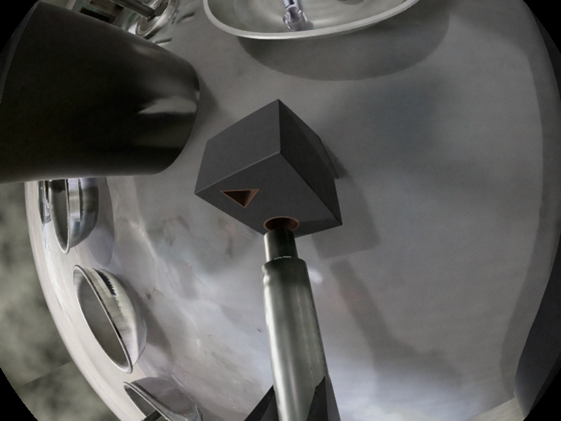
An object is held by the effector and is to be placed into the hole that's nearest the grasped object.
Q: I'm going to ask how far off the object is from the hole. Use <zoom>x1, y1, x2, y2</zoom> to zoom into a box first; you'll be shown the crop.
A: <zoom>190, 190, 370, 370</zoom>
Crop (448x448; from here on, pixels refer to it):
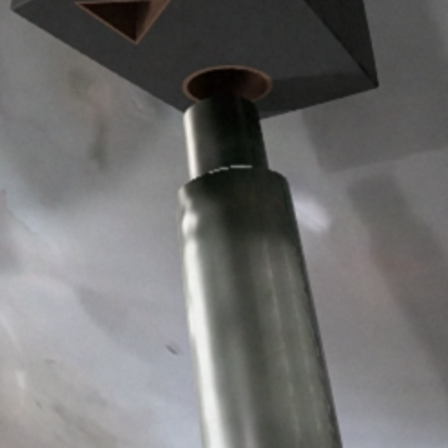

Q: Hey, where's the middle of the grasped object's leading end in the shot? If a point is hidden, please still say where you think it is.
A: (220, 118)

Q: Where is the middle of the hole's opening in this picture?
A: (227, 87)

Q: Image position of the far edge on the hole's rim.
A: (227, 104)

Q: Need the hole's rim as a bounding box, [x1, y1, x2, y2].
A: [186, 67, 268, 104]

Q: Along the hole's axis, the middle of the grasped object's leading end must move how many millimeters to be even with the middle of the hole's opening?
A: 4.7 mm

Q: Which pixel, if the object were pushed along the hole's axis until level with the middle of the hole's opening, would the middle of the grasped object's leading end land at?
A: (220, 98)

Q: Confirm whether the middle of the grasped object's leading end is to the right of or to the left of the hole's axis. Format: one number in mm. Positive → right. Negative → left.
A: -1.6

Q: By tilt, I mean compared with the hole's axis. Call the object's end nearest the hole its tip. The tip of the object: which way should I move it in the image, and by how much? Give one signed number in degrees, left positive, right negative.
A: -5.9°

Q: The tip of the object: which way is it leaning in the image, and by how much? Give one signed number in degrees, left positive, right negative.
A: 5.9°

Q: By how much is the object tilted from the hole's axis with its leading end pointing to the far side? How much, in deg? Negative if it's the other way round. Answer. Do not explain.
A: 11.4

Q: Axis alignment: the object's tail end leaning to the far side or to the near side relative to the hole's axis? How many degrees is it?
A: 11.4° to the near side

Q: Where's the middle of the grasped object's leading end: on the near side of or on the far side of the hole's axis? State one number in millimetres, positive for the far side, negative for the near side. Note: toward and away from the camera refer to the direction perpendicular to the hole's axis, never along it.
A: 5.4

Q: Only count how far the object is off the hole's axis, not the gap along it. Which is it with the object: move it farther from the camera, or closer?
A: Move it closer to the camera, 5.4 mm.
